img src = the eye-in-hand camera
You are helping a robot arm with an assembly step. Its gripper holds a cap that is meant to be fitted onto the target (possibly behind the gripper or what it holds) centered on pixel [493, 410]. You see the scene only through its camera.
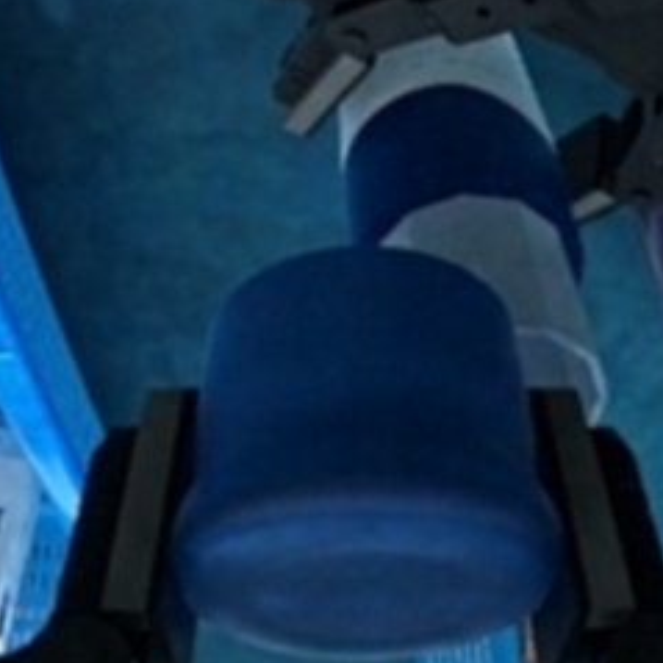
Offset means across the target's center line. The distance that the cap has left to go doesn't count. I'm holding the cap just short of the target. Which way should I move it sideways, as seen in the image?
Right.
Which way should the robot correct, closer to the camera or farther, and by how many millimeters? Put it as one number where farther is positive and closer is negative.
+21.7 mm
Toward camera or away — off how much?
21.7 mm toward the camera.
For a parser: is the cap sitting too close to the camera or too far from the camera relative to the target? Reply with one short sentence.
It is too close to the camera.
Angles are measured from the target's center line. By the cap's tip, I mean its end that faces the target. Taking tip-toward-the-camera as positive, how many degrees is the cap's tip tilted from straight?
6 degrees
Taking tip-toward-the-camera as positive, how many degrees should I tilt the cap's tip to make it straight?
-6 degrees
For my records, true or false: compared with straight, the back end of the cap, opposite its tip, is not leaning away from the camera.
False
